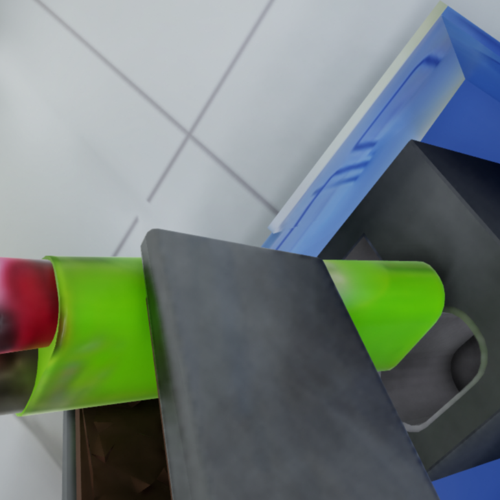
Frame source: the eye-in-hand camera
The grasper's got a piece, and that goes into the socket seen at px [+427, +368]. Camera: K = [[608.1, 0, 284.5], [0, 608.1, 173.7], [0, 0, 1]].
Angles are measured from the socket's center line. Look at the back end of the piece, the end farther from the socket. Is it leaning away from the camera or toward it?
Away

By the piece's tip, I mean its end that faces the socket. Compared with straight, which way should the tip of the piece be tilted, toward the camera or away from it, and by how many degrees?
Away from the camera, 4°

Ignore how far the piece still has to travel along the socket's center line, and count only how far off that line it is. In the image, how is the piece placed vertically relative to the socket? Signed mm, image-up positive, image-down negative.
+10.7 mm
